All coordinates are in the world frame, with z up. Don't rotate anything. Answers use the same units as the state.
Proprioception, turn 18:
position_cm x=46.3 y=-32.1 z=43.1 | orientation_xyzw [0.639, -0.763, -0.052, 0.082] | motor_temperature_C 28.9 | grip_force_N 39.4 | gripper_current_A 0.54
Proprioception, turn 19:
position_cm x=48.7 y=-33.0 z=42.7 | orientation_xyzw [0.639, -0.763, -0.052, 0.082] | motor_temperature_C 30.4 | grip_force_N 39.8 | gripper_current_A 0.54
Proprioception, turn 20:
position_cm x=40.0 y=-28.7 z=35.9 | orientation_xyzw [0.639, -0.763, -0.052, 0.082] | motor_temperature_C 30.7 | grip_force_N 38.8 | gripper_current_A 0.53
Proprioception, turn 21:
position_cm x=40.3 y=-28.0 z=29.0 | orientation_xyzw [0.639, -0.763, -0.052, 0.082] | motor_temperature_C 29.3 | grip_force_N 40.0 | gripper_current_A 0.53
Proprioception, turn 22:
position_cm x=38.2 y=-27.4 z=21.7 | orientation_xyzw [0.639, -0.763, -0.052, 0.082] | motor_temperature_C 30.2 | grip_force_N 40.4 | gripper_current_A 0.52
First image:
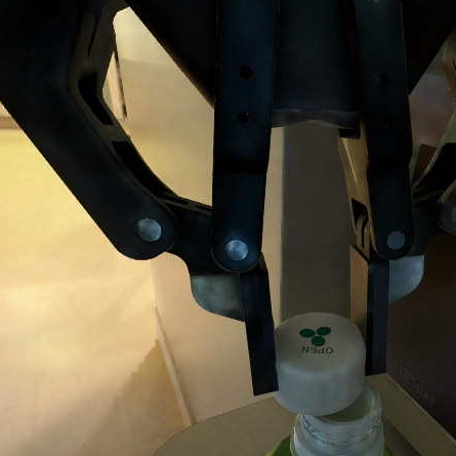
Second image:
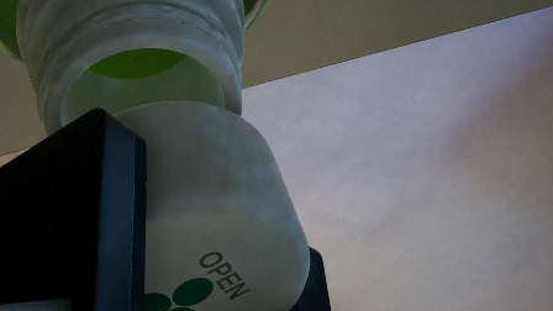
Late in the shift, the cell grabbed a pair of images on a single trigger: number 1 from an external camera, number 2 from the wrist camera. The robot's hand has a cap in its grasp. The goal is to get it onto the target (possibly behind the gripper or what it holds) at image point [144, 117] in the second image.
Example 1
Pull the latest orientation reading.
[0.639, -0.763, -0.052, 0.082]
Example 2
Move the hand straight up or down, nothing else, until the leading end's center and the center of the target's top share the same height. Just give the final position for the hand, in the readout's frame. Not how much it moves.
x=38.2 y=-27.4 z=21.3
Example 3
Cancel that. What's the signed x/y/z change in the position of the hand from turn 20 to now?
x=-1.8 y=1.3 z=-14.2
